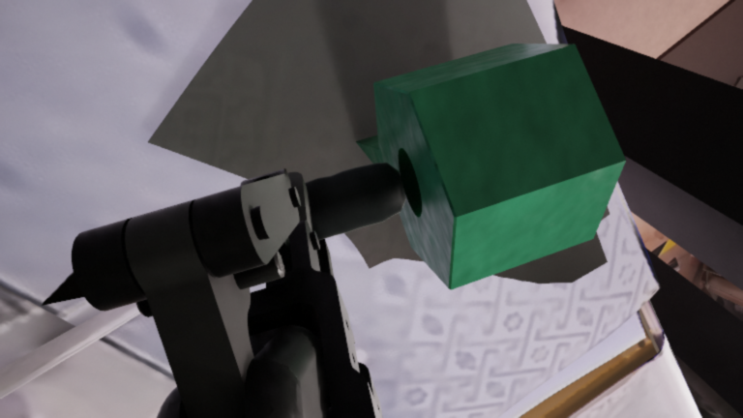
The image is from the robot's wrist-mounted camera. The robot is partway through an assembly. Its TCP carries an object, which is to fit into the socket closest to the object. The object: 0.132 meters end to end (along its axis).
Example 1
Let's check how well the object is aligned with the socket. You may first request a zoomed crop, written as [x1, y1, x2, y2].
[300, 90, 480, 270]
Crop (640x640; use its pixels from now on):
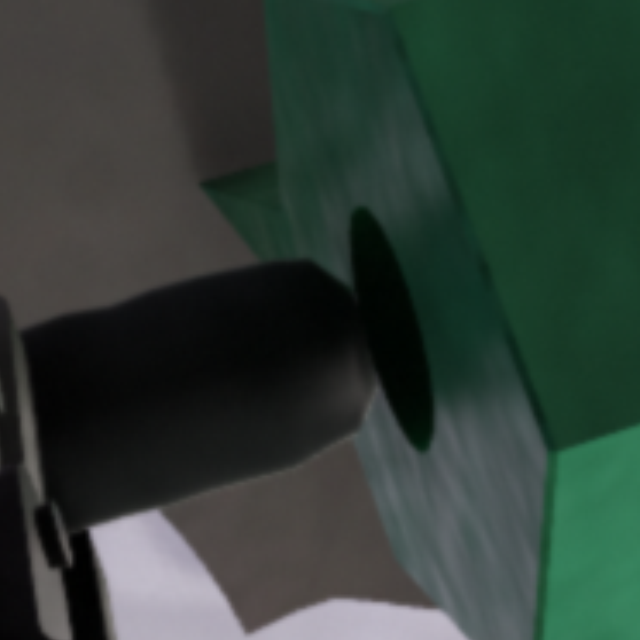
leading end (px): (364, 341)
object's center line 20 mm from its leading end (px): (171, 395)
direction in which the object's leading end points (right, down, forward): [0.96, -0.27, 0.05]
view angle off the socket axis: 76°
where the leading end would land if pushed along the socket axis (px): (376, 337)
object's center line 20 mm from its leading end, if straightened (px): (174, 401)
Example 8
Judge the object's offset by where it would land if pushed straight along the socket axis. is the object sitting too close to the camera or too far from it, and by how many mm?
too far from the camera, 6.2 mm
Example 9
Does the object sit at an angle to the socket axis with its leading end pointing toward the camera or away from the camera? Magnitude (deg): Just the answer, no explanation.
7° toward
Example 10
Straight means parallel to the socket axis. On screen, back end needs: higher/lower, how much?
Lower, 2°
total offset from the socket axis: 6.2 mm
